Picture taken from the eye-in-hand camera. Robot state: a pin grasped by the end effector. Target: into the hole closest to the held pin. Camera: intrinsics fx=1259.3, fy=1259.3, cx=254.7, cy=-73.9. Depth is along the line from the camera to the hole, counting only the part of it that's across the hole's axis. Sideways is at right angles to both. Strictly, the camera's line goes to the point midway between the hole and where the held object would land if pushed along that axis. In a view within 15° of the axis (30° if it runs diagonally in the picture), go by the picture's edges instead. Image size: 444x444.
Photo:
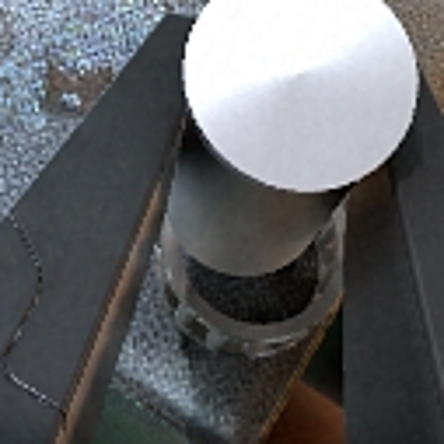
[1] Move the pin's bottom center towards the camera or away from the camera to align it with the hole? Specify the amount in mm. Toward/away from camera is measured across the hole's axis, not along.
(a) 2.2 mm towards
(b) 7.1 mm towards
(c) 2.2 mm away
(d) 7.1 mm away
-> a

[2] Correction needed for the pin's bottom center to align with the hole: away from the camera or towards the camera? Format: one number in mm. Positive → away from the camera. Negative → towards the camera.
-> -2.2

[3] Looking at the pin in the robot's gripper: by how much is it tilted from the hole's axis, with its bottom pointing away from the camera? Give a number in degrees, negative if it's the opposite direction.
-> 1.1

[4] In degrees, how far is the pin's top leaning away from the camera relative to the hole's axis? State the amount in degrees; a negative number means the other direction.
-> -1.1
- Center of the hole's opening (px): (259, 241)
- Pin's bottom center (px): (243, 195)
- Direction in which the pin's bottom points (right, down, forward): [-0.12, 0.44, 0.89]
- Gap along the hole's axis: 6.4 mm
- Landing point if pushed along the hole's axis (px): (237, 208)
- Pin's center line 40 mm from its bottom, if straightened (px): (299, 87)
